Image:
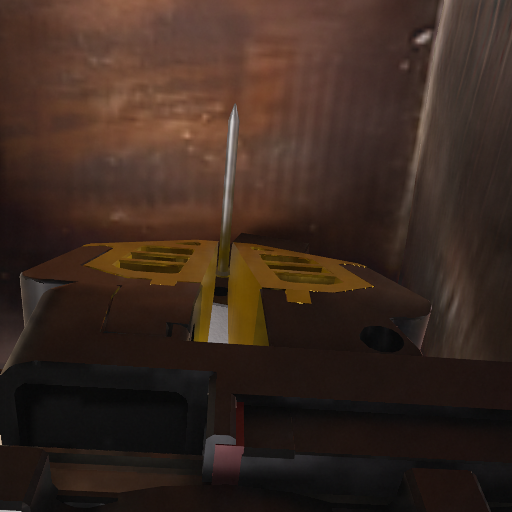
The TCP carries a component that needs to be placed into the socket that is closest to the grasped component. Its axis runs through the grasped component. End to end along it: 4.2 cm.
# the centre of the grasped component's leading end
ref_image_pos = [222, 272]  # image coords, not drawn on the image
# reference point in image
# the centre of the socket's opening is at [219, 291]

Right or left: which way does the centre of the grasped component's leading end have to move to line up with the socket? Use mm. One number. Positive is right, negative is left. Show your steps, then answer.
Leading end at [222, 272], socket at [219, 291]
Gap along the axis ≈ 7.5 mm
Pushed straight in, it lands at [220, 300]
Its miss has a component of 1.8 px right
Scale that way ≈ 3.89 px/mm
Offset = 1.8 / 3.89 = 0.5 mm
So: -0.5
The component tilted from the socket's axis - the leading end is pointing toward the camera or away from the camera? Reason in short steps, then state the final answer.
Leading end at [222, 272]
30 mm back along its center line: [231, 156]
If it were straight, that would be at [230, 152]
The difference has a component of 2.8 px toward the camera
At about 0.84 px/mm, that's 2.8 / 0.84 = 3.3 mm
Its rear end leans asin(3.3 / 30) = 6° that way, so its leading end points away from the camera
So: Away
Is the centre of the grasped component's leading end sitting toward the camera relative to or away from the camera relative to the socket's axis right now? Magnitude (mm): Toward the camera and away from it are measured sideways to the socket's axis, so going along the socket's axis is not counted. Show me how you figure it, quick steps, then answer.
Leading end at [222, 272], socket at [219, 291]
Gap along the axis ≈ 7.5 mm
Pushed straight in, it lands at [220, 300]
Its miss has a component of 8.9 px toward the camera
Scale that way ≈ 1.59 px/mm
Offset = 8.9 / 1.59 = 5.6 mm
So: Toward, 5.6 mm
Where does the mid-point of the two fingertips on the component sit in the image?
[222, 265]
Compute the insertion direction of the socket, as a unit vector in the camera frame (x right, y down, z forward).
[-0.08, 0.94, 0.34]
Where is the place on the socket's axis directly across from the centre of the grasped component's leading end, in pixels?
[221, 264]
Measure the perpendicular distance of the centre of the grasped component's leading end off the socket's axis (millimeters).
5.6 mm
